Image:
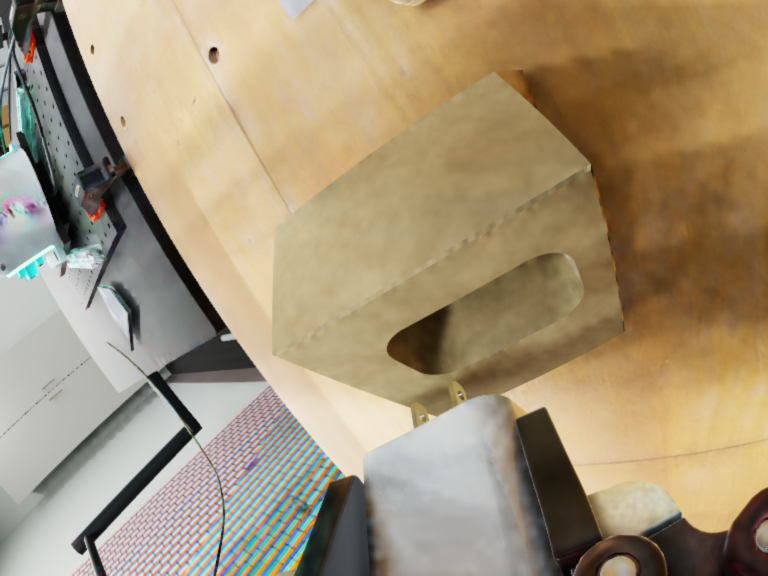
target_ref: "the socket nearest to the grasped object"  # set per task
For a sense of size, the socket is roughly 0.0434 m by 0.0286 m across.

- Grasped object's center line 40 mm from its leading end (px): (465, 534)
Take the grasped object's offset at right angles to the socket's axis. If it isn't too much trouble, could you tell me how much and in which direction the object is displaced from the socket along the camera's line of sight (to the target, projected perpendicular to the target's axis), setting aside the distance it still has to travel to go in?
27 mm away from the camera
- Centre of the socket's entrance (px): (490, 324)
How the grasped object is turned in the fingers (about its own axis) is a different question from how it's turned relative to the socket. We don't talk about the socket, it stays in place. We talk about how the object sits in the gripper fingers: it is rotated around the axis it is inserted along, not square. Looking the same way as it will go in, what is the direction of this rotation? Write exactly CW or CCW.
CCW
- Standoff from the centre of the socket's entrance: 2 mm
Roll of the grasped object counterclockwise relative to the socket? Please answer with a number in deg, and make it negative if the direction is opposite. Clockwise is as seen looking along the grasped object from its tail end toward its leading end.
+4
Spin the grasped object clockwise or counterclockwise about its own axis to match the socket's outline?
Clockwise
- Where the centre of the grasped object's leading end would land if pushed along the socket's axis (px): (435, 389)
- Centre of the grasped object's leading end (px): (436, 394)
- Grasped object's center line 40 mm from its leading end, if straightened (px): (471, 537)
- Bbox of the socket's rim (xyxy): [387, 253, 584, 374]
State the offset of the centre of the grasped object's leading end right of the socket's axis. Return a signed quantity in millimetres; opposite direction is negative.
-17
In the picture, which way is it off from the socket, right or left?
left
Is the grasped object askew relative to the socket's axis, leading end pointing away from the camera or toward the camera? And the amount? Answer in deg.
Away, 15°
